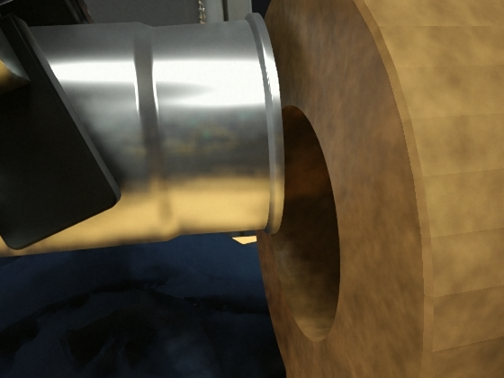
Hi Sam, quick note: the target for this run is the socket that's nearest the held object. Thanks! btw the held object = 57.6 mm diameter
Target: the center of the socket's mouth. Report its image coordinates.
[294, 223]
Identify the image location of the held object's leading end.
[262, 129]
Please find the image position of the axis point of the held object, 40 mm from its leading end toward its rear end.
[109, 141]
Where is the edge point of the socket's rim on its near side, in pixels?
[339, 237]
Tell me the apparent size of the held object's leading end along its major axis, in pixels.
221 px
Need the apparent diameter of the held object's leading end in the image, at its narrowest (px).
33 px
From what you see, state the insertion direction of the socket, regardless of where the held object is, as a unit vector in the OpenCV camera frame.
[0.96, -0.11, 0.24]
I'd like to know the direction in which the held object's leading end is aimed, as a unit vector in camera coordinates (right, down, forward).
[0.98, -0.11, 0.17]
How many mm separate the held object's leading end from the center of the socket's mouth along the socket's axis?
3 mm
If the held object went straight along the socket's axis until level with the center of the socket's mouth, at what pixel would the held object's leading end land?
[273, 128]
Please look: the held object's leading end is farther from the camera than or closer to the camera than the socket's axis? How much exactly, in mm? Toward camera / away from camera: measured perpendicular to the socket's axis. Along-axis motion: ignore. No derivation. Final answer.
farther, 12 mm
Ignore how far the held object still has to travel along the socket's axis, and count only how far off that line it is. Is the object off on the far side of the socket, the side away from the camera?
Yes
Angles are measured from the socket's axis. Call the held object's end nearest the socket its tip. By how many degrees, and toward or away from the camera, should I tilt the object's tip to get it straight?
4 degrees, away from the camera.
